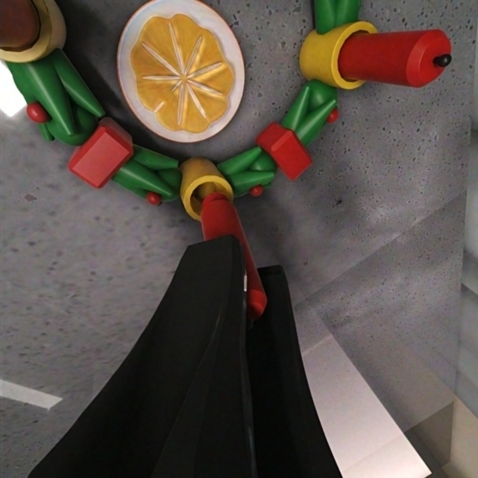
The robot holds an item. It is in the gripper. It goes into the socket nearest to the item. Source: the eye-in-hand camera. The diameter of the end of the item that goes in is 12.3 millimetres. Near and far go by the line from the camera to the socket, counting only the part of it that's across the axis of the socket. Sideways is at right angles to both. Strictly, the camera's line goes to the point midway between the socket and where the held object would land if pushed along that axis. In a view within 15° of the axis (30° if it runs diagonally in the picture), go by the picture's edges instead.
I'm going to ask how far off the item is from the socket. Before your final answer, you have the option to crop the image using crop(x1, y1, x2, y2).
crop(150, 140, 250, 240)
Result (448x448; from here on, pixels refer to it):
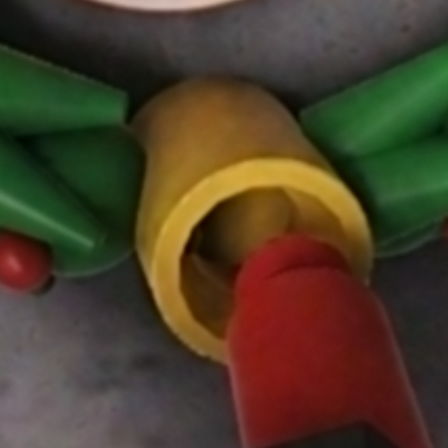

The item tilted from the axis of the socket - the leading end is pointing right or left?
Right

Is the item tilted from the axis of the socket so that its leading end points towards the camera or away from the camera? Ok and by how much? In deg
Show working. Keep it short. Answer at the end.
Leading end at [292, 279]
20 mm back along its center line: [324, 400]
If it were straight, that would be at [349, 374]
The difference has a component of 11.6 px away from the camera
At about 8.98 px/mm, that's 11.6 / 8.98 = 1.3 mm
Its tail end leans asin(1.3 / 20) = 4° that way, so its leading end points towards the camera
Answer: 4 degrees towards

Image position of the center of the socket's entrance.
[266, 268]

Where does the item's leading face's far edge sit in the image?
[316, 320]

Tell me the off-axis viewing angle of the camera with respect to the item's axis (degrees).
35

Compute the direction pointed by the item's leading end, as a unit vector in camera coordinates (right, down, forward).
[-0.21, -0.65, 0.73]

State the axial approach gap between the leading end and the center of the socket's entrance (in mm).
3.9

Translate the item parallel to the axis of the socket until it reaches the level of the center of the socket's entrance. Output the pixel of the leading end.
[283, 263]

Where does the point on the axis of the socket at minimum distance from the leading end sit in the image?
[275, 284]
